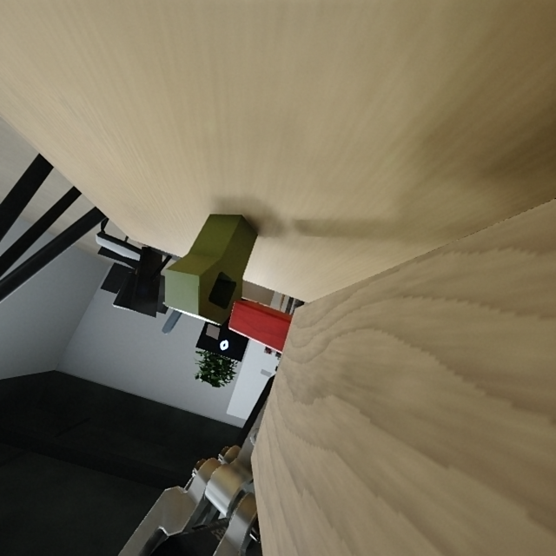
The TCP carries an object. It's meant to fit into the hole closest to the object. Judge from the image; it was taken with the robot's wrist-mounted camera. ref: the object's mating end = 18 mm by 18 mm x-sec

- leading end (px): x=239, y=313
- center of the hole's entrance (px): x=223, y=291
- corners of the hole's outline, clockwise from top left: x=220, y=270, x=237, y=283, x=226, y=310, x=207, y=300
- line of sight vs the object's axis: 53°
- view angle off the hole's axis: 50°
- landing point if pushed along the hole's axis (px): x=225, y=309
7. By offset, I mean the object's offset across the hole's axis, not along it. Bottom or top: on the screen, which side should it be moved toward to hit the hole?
top
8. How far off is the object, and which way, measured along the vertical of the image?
11.4 mm toward the bottom
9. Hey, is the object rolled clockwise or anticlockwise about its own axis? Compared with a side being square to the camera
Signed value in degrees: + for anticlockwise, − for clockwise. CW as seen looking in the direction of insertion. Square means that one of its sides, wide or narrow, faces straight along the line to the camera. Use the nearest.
16
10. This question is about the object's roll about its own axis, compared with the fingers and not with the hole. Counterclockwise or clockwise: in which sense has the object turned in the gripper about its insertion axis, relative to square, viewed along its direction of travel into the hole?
Counterclockwise
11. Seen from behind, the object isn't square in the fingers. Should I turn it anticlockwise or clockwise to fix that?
clockwise
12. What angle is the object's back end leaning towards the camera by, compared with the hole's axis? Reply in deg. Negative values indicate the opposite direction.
2
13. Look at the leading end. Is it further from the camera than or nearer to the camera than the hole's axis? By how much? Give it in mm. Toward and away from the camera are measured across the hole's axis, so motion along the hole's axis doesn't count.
further, 6.8 mm
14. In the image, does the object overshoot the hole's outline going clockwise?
No.
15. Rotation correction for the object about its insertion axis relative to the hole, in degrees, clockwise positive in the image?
+19
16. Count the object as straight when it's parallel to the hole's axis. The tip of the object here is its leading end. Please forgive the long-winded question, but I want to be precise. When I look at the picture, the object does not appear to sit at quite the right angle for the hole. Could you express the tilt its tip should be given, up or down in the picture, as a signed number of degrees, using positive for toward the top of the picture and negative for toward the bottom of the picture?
-5°
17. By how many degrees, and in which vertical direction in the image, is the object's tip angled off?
5° up
